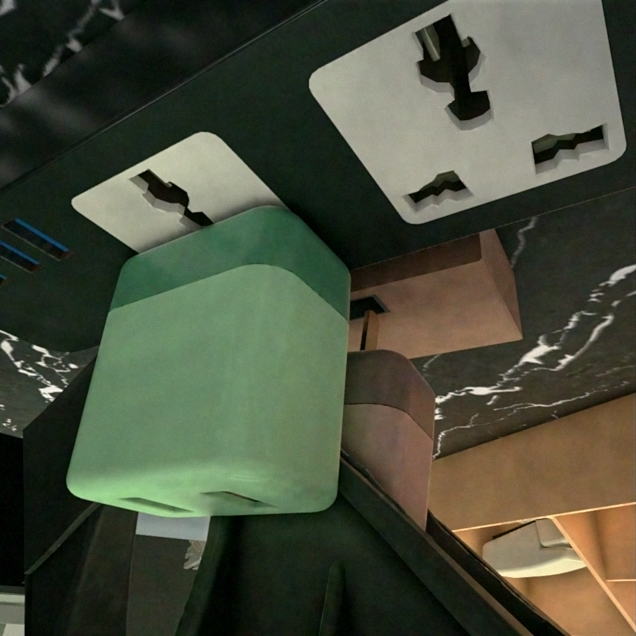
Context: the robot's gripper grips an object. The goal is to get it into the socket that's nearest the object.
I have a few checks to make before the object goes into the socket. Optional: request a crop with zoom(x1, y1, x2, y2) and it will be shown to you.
zoom(290, 240, 400, 350)
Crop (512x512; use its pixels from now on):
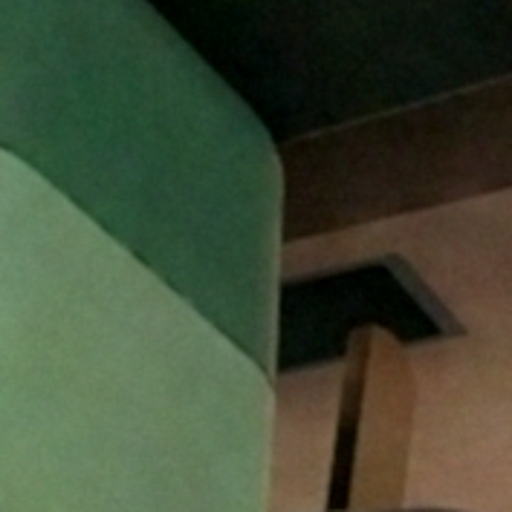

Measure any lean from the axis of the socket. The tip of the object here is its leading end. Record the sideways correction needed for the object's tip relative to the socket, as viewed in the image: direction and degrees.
Left, 6°

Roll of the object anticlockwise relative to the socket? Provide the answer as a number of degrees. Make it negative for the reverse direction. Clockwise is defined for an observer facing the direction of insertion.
-2

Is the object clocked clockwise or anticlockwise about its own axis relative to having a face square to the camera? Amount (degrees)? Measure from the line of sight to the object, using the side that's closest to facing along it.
anticlockwise, 30°

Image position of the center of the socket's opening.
(280, 329)

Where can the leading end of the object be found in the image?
(278, 355)

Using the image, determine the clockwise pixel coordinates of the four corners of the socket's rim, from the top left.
(115, 324), (382, 262), (445, 334), (187, 390)

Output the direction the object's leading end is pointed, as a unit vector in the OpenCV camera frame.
[0.16, -0.86, 0.48]

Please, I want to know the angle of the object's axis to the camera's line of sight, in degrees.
61°

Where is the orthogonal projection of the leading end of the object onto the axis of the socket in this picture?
(278, 355)

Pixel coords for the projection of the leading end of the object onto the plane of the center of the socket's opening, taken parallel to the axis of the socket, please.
(279, 328)

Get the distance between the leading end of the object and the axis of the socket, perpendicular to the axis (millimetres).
0.1 mm
